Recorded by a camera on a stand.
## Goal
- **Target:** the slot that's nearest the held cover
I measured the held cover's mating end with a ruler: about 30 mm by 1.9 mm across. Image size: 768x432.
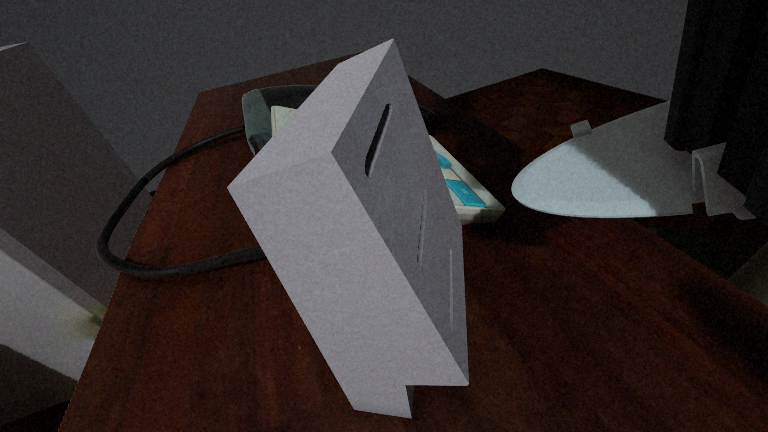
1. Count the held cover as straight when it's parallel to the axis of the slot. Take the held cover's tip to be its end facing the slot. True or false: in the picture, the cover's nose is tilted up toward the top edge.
False
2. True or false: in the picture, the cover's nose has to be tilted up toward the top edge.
True
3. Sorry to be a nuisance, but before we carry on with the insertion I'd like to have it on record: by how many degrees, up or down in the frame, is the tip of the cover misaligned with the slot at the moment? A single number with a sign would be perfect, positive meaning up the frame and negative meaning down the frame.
-2°
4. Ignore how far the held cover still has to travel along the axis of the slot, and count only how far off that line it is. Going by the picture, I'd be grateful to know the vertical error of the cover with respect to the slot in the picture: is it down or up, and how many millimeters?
Up, 4 mm
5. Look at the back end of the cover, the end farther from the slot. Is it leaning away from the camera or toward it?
Toward it
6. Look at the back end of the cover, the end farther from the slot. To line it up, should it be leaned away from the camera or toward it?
Away
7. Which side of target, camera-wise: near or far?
Far.
